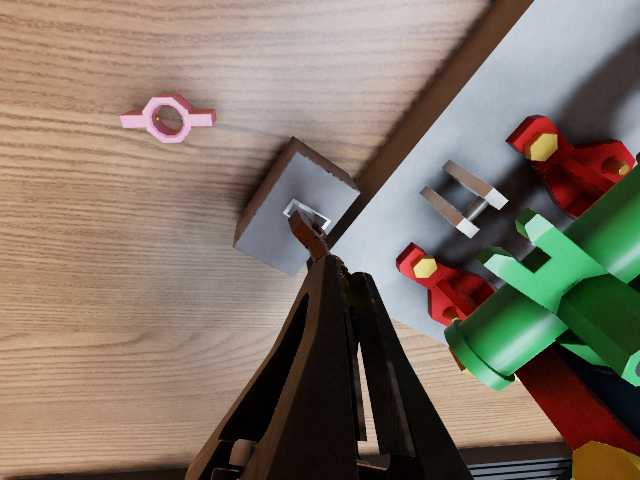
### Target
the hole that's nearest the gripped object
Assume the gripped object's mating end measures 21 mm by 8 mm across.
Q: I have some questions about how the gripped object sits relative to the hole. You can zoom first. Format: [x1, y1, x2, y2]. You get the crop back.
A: [230, 170, 360, 300]
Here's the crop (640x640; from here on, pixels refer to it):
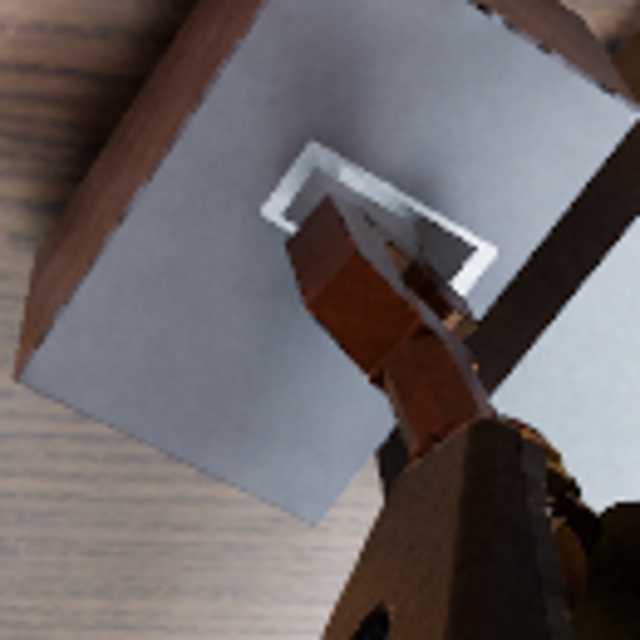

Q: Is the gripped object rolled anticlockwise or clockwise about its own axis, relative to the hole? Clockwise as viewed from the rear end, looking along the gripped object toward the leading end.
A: Clockwise

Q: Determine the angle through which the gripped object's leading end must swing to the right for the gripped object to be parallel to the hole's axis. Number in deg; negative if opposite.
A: 5

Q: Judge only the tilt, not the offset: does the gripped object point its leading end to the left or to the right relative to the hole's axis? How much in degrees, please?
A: Left, 5°

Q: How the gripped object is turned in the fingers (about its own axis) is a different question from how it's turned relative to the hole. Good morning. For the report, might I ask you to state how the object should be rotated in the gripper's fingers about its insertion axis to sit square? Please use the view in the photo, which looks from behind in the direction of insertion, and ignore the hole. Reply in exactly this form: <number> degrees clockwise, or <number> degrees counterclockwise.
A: 15 degrees counterclockwise

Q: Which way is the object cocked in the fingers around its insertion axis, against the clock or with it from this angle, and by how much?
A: With the clock, 15°

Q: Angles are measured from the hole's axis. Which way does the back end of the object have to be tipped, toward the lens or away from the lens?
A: Away from the lens

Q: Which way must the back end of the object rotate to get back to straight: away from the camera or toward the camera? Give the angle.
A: Away from the camera, 6°

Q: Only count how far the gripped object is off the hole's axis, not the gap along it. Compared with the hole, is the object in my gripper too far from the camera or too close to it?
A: It's too far from the camera.

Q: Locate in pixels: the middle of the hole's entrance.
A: (381,232)

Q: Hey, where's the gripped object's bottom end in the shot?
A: (368,258)

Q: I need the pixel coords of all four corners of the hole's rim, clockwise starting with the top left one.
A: (323,154), (479,247), (435,305), (279,216)

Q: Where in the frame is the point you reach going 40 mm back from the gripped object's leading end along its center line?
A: (440,405)

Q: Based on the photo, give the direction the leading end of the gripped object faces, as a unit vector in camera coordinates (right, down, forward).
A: [-0.21, -0.39, 0.90]

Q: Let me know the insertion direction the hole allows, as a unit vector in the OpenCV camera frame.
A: [-0.13, -0.50, 0.85]

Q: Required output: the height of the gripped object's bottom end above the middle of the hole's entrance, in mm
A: 1.4 mm

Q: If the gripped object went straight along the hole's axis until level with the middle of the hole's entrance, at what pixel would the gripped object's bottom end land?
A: (367,252)

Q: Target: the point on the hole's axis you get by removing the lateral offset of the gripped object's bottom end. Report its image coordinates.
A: (382,237)
